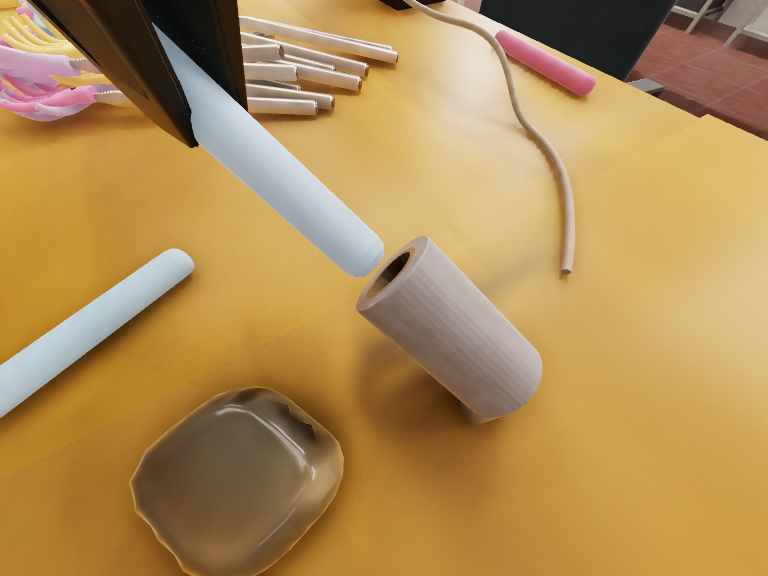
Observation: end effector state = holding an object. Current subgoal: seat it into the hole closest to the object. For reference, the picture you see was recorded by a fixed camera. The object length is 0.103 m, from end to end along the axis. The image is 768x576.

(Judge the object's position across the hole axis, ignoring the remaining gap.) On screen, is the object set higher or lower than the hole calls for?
lower

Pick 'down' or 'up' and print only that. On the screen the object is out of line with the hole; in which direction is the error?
down

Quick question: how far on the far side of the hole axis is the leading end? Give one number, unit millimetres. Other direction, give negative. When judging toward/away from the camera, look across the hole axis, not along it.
-2

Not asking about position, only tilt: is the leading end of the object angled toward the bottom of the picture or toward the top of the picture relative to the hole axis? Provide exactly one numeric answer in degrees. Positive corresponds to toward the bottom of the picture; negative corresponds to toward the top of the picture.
-1

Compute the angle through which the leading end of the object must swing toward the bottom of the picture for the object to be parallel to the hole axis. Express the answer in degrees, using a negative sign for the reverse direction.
1

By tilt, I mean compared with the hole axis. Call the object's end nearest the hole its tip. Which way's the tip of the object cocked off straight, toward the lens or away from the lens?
Toward

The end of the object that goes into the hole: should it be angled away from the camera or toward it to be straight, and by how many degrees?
Away from the camera, 2°
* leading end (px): (375, 267)
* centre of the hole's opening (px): (390, 272)
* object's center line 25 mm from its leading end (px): (304, 202)
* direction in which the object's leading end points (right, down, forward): [0.73, 0.65, 0.22]
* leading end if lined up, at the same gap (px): (379, 261)
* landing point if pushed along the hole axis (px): (386, 277)
